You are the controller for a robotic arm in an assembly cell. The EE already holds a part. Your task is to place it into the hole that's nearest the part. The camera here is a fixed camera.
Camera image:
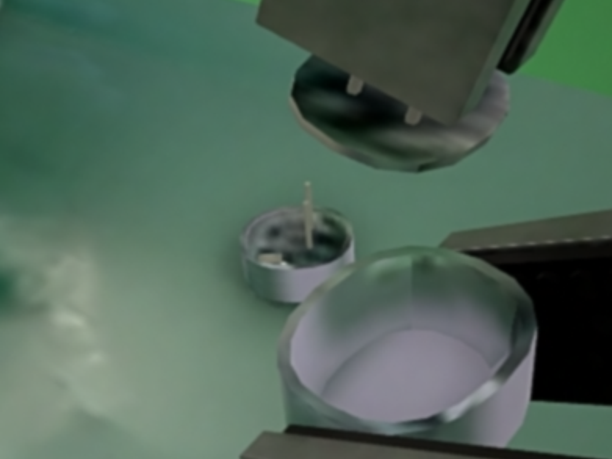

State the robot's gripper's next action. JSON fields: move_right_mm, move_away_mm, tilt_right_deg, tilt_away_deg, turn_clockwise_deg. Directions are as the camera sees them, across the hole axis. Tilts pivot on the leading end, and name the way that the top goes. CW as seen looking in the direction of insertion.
{"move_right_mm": 0.3, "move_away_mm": -16.3, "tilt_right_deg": -18, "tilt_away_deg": -1, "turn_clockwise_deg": 0}
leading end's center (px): (396, 99)
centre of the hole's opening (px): (403, 335)
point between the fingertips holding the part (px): (402, 13)
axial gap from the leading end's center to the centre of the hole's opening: 19.1 mm
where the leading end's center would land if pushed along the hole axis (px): (398, 229)
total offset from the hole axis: 16.3 mm
